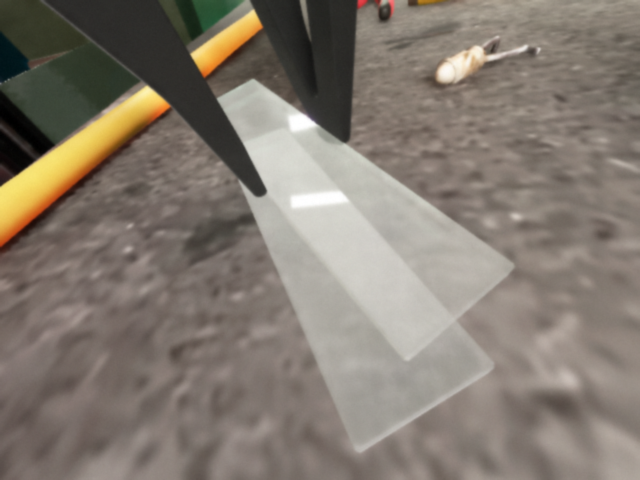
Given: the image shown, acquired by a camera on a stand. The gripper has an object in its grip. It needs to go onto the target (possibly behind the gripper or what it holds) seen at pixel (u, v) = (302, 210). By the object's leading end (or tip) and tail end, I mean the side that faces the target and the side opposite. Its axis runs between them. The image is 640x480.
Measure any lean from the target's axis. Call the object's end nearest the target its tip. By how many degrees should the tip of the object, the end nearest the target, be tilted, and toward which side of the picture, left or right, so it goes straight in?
4° to the left
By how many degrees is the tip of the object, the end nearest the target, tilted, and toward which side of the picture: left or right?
4° to the right
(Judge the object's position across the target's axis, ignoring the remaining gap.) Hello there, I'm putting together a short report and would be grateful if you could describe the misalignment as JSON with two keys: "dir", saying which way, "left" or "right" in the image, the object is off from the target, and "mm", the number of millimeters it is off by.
{"dir": "right", "mm": 2.9}
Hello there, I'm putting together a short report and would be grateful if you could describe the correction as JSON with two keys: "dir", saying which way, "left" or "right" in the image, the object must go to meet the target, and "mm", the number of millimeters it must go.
{"dir": "left", "mm": 2.9}
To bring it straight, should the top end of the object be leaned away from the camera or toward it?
Lean it 8 degrees away from the camera.
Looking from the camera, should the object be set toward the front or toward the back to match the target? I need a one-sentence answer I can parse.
It should be set toward the front.
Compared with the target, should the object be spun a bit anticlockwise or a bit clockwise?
clockwise
